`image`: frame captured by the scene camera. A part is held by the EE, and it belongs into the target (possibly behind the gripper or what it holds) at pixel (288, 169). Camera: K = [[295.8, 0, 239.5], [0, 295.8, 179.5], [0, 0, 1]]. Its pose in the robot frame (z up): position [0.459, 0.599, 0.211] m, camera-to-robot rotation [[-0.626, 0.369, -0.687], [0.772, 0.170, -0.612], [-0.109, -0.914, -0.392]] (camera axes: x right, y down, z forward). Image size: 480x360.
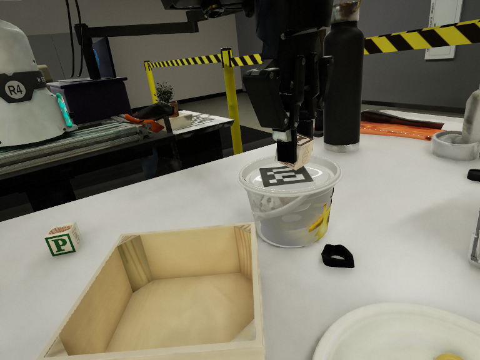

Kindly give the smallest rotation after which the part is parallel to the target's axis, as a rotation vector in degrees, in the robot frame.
[14, 0, 0]
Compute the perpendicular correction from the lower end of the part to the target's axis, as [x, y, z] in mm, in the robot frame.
[2.2, -4.0, 0.0]
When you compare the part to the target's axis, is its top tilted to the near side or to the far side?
Near side
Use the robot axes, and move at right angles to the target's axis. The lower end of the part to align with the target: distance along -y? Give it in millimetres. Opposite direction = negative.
4.0
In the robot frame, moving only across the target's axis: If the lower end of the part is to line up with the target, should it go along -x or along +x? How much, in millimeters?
+x, 2.2 mm
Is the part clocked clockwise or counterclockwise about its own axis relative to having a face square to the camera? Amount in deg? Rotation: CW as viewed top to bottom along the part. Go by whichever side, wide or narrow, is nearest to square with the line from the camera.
Clockwise, 27.8°
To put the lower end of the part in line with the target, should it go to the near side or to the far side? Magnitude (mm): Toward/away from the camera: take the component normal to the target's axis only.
Unclear from this view: probably between 6.0 mm to the near side and 7.0 mm to the far side. A closer look or another angle would help.
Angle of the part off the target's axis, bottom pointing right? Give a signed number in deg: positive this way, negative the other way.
-11.9
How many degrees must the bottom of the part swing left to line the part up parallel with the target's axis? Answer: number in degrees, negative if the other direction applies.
-11.9
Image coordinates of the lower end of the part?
(291, 161)
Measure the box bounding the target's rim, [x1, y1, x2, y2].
[242, 153, 337, 189]
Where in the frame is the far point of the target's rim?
(287, 154)
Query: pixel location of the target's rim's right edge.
(336, 166)
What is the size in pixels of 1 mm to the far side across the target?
0.3
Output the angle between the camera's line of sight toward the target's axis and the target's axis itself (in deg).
68.2°
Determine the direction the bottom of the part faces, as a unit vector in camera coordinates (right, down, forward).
[-0.08, 0.84, 0.53]
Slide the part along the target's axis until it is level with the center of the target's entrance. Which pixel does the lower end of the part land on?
(292, 169)
